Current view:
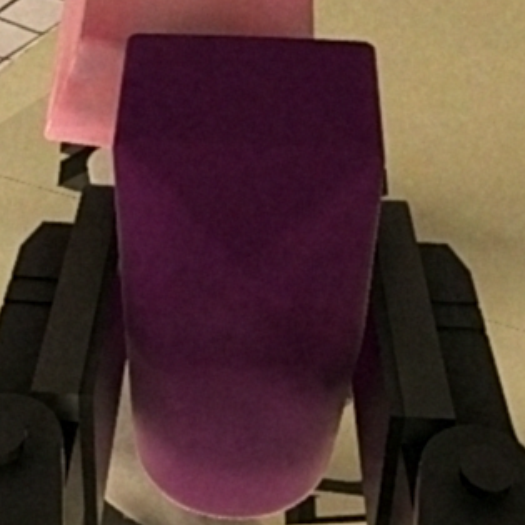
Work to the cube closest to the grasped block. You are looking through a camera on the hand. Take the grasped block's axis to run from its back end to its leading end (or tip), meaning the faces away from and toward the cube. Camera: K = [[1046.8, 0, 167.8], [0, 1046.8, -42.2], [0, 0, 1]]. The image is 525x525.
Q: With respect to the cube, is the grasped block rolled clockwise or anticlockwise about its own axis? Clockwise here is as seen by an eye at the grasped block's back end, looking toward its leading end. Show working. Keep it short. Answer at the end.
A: Across its leading end, its midline runs from (134, 171) to (350, 183)
Matched to the cube, that would run from (137, 154) to (343, 198)
So it's rolled about 15° anticlockwise
So: Anticlockwise
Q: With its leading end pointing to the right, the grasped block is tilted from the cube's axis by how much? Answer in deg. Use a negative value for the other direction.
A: 1
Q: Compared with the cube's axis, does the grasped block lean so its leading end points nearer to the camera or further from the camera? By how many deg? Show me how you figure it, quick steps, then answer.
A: If it were straight, the grasped block would be seen about 69° from end-on
It's seen about 56° from end-on
Its back end leans 69 - 56 = 13° nearer to the camera, so its leading end points further from the camera
So: 13 degrees further
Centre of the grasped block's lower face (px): (241, 177)
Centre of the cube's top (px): (169, 112)
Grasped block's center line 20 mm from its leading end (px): (237, 306)
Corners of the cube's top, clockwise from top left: (77, 40), (318, 79), (243, 170), (41, 140)
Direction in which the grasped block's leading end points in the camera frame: [0.08, -0.70, 0.71]
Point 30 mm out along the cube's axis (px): (157, 317)
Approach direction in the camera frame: [0.06, -0.84, 0.54]
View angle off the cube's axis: 65 degrees
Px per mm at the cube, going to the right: 6.7
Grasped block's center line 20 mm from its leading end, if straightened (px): (239, 318)
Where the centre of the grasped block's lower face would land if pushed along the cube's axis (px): (242, 116)
